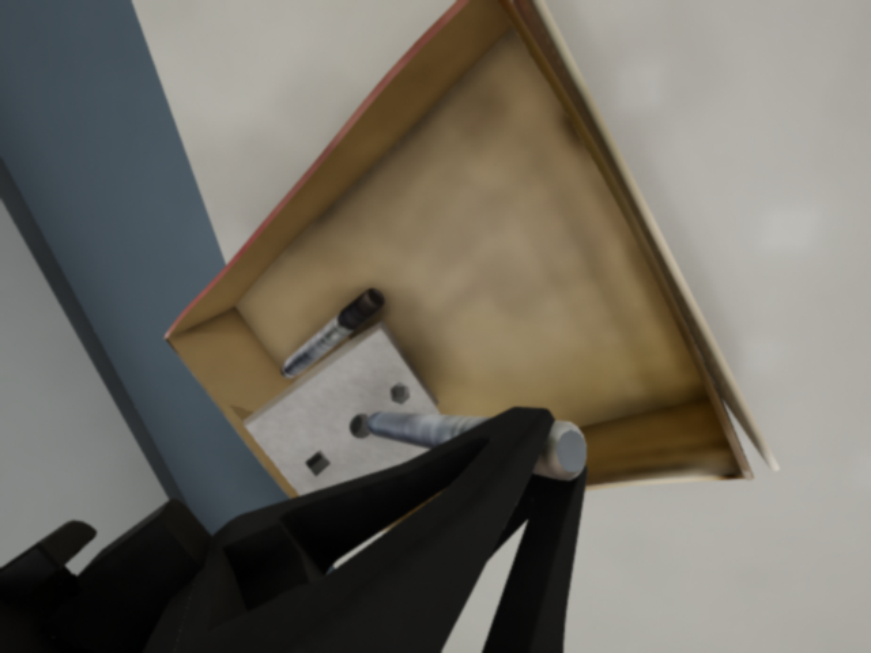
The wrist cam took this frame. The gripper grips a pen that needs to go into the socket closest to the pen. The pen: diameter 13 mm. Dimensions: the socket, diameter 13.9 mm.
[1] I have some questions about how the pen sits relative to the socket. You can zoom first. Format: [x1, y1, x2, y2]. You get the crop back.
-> [290, 360, 430, 500]
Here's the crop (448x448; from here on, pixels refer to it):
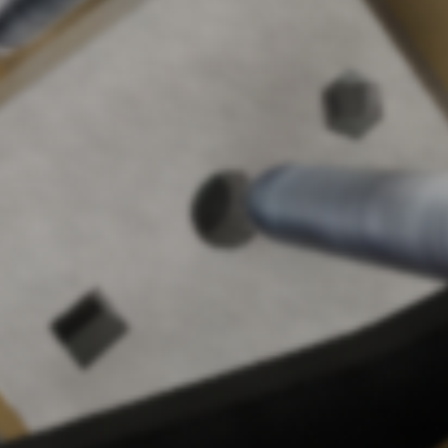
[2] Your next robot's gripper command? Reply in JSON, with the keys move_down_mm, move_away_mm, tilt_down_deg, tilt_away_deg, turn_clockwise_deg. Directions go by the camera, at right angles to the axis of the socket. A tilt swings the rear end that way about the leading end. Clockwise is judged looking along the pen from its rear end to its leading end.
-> {"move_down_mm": 2.9, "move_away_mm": -2.0, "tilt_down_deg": 2, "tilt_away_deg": 0, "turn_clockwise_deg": 0}
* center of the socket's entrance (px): (229,209)
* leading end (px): (257,199)
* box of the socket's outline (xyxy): [191, 170, 266, 249]
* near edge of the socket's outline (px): (192,200)
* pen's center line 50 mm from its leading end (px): (367,214)
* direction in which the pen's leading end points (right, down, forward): [-0.46, 0.17, 0.87]
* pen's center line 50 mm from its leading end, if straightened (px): (365,224)
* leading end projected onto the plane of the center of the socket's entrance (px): (244,196)
